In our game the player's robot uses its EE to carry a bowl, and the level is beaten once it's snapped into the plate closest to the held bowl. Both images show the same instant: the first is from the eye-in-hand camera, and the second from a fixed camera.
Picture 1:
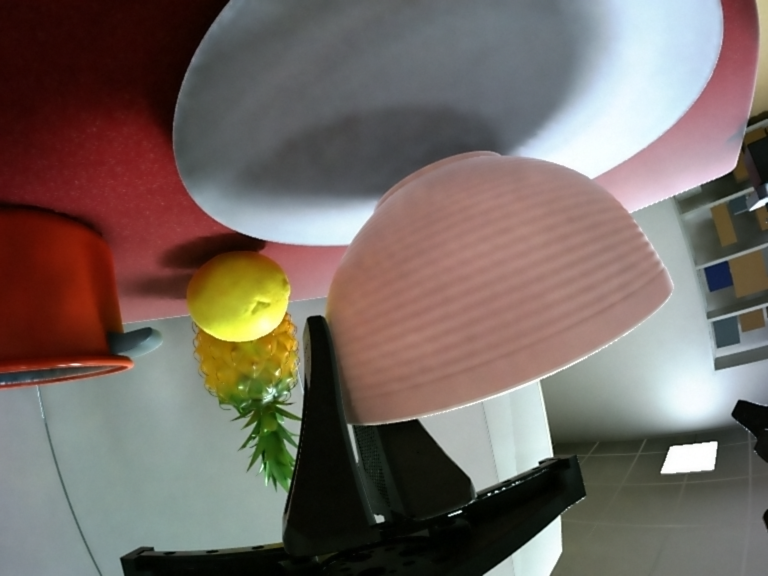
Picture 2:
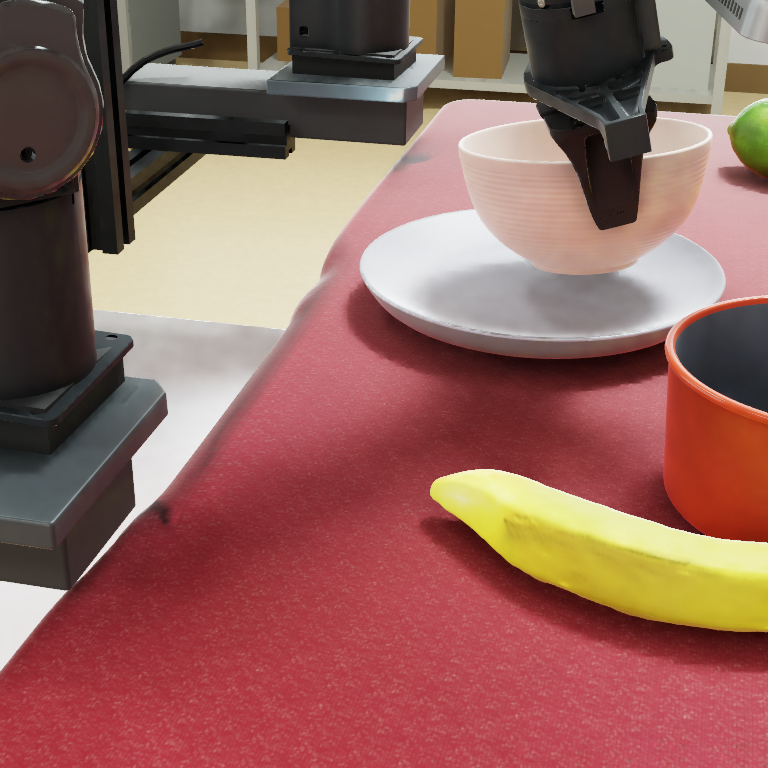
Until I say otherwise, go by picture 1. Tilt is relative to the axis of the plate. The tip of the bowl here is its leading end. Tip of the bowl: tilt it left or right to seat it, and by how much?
Right by 8.0°
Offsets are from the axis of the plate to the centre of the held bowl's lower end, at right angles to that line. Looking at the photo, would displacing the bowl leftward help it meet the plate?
No
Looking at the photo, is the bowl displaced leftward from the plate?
Yes
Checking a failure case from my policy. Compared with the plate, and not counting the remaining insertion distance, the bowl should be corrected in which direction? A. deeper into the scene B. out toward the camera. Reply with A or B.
B
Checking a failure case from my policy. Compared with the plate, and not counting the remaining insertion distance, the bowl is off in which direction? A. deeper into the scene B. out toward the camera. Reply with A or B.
A
